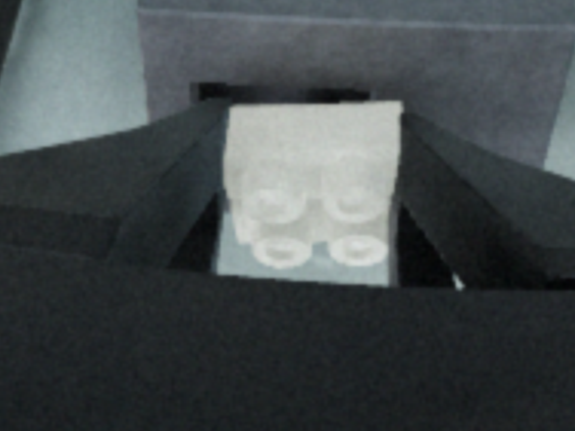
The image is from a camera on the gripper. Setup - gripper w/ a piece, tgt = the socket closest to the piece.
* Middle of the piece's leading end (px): (318, 145)
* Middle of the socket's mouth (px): (281, 139)
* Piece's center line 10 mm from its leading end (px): (317, 202)
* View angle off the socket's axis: 50.1°
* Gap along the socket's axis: 1.0 mm
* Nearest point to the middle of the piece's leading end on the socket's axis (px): (281, 145)
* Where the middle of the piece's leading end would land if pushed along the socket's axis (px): (319, 140)
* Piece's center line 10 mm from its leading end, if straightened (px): (317, 201)

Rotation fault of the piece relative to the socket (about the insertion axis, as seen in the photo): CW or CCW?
CCW

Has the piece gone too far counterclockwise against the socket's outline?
Yes

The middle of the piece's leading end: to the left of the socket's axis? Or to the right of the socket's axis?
Right

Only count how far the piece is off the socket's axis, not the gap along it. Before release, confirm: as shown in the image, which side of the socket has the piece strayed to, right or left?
Right

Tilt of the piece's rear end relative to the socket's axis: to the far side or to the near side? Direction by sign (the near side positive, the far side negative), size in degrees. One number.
-0.8

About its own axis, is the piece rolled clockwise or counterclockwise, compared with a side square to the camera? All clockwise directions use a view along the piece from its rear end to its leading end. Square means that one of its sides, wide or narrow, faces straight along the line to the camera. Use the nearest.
Counterclockwise
